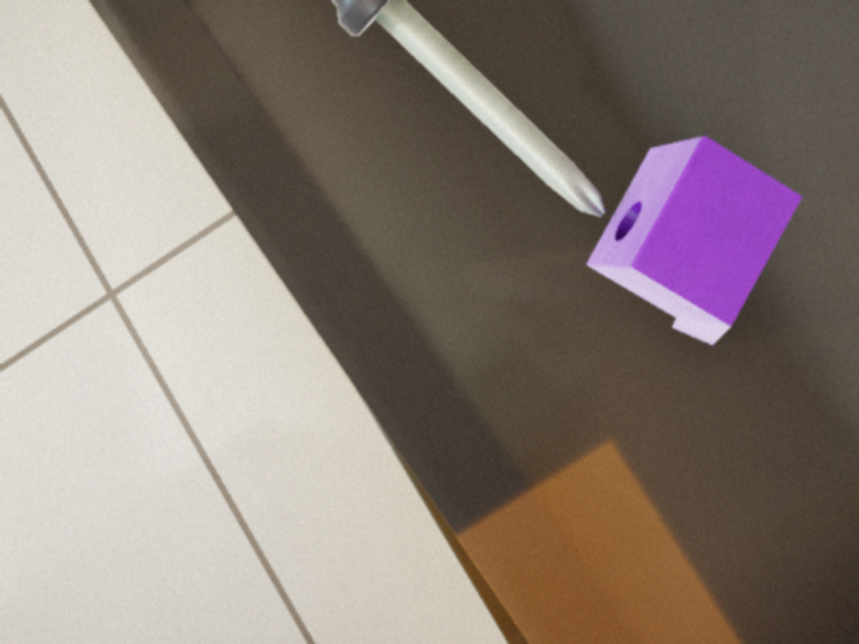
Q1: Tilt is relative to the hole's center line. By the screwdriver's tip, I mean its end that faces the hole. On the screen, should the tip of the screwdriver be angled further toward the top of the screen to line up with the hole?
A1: Yes
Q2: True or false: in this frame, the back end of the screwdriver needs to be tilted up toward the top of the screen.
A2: False
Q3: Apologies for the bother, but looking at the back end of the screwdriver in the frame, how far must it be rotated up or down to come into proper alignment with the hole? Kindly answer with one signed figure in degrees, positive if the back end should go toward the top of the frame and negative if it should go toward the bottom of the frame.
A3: -12°
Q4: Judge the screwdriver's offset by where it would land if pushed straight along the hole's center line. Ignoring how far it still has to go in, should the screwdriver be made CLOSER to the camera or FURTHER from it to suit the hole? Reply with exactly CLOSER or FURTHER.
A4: CLOSER
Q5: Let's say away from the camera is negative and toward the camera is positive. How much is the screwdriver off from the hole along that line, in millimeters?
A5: -8.5 mm
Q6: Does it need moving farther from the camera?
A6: No.
